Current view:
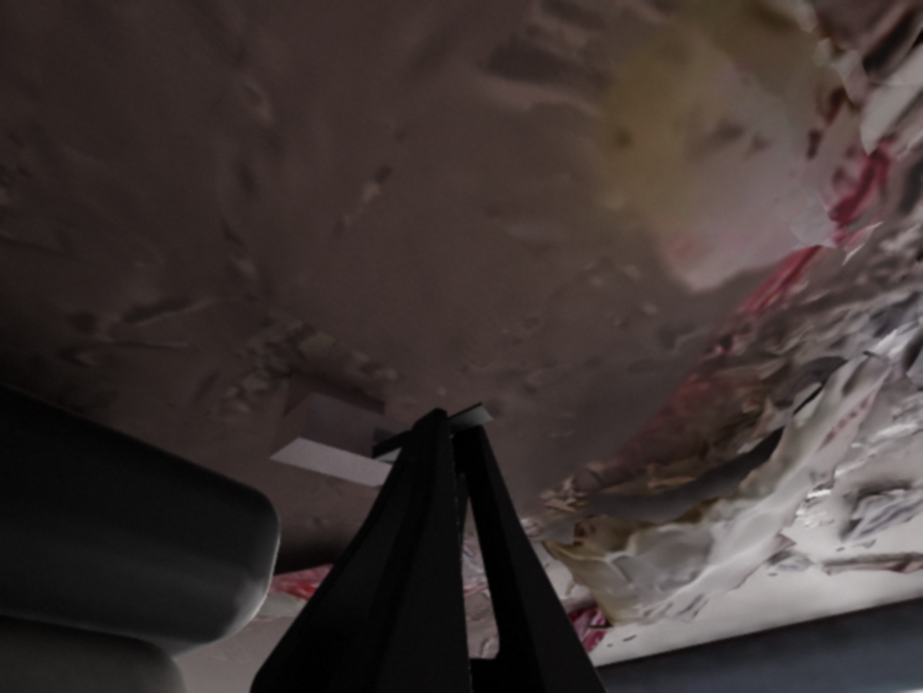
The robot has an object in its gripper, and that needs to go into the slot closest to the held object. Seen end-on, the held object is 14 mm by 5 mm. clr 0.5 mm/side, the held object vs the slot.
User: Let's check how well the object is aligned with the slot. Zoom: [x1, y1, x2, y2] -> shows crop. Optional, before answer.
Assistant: [300, 370, 450, 520]
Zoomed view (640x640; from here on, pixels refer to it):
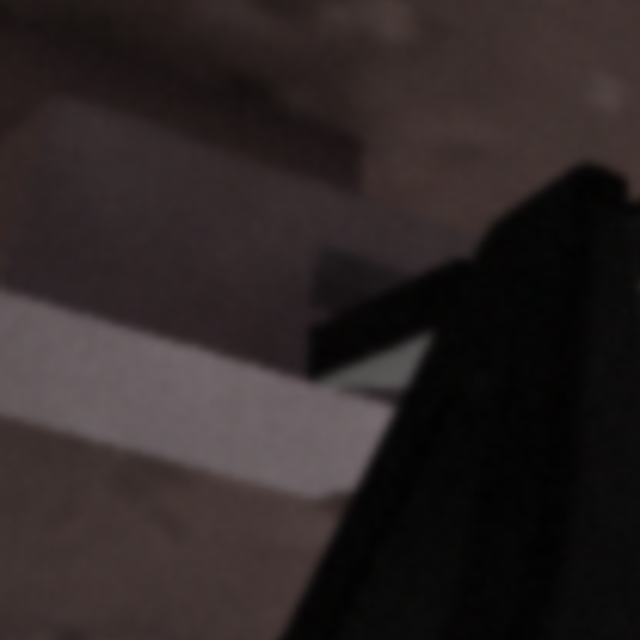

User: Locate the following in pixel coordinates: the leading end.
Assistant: [376, 361]

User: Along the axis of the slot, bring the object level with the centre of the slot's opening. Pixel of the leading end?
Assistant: [345, 372]

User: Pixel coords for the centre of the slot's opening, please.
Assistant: [386, 297]

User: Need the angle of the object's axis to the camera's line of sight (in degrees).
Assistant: 26°

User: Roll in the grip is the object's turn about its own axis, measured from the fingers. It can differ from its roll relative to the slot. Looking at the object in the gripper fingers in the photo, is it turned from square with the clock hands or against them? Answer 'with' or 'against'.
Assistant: against

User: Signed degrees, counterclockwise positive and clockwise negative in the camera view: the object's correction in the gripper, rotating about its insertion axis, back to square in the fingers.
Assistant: -14°

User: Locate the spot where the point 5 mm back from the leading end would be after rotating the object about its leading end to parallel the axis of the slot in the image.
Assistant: [400, 351]

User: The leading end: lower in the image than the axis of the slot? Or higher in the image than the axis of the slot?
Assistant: Lower

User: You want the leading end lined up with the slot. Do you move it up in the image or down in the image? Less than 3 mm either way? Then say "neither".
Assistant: Up

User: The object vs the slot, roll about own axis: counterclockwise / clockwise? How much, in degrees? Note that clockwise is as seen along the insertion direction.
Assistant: Counterclockwise, 13°

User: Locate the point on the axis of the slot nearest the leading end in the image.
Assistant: [416, 284]

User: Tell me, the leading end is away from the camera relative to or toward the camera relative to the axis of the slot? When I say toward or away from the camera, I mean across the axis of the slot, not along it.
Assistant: Toward

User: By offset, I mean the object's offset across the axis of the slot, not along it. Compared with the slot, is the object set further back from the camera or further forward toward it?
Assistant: Further forward

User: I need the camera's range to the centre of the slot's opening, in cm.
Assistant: 18.7 cm

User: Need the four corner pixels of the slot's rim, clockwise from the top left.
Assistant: [322, 244], [461, 290], [449, 349], [307, 305]

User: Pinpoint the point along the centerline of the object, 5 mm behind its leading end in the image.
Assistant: [400, 351]
